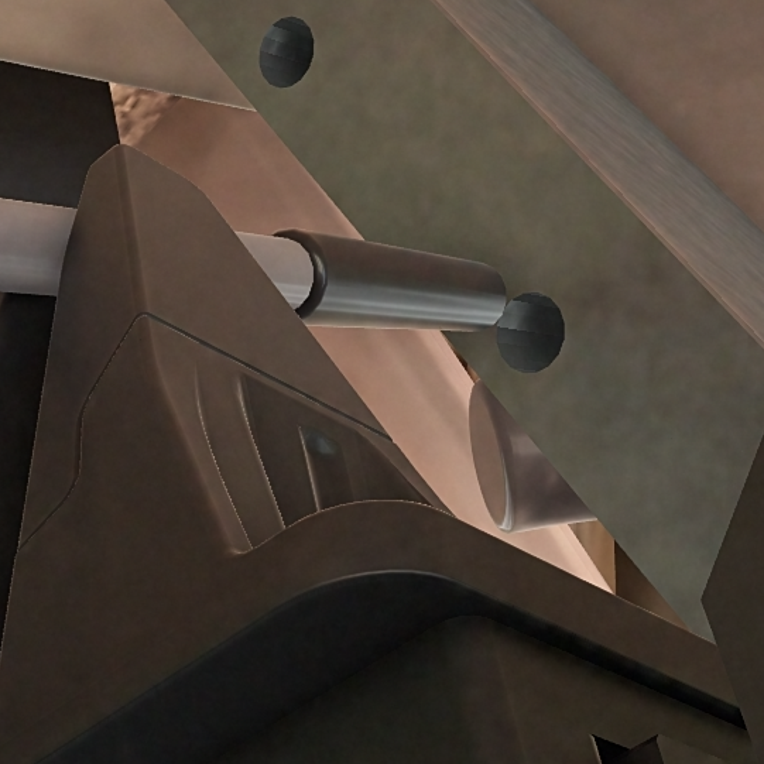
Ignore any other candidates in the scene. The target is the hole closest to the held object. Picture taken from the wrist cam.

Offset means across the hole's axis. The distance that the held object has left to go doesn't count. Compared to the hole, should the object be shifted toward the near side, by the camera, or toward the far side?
Toward the far side, 1 mm.
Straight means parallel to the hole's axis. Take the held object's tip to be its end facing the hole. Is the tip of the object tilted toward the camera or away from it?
away
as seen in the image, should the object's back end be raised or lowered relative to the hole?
it should be raised.
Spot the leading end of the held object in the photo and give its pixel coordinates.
(481,297)
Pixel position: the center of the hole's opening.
(530,332)
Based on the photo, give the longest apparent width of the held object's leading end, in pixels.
69 px
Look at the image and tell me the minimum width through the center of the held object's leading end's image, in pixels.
61 px
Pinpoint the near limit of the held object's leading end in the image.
(512,302)
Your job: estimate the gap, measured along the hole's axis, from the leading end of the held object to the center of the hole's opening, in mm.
13 mm
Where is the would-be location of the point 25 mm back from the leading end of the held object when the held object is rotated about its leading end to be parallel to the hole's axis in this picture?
(352,274)
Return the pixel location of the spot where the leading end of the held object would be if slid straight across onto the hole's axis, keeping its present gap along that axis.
(471,323)
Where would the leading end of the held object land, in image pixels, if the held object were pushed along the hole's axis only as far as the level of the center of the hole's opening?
(539,307)
